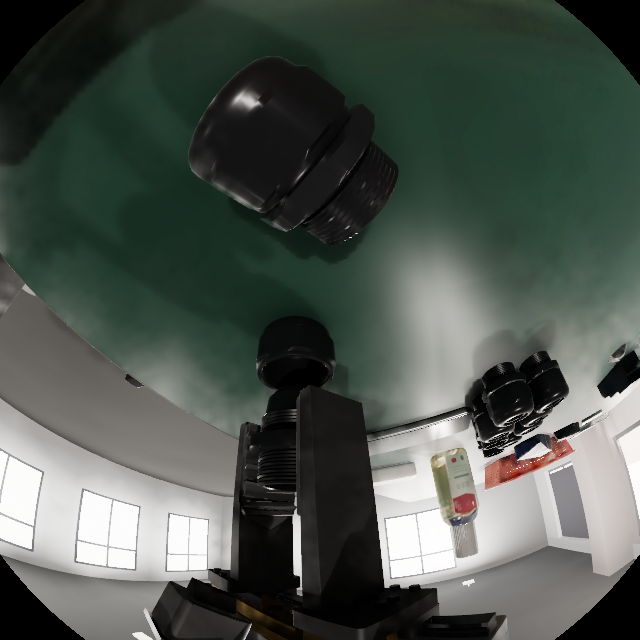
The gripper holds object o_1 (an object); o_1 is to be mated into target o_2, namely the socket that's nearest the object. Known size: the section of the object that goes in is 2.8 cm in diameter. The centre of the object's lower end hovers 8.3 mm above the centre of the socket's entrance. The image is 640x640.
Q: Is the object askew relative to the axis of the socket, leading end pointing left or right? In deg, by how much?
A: 1° right
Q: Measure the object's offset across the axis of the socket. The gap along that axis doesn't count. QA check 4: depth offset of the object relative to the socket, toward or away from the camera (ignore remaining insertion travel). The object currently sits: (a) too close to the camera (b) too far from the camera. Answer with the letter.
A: b
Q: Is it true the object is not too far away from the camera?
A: No
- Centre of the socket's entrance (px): [295, 376]
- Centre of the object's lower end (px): [297, 394]
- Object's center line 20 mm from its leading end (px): [296, 432]
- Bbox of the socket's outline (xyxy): [261, 357, 328, 391]
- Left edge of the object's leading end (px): [273, 393]
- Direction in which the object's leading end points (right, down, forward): [-0.03, -0.74, 0.67]
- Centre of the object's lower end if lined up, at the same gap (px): [295, 391]
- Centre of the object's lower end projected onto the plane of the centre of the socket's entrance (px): [297, 379]
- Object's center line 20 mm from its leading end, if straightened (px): [297, 432]
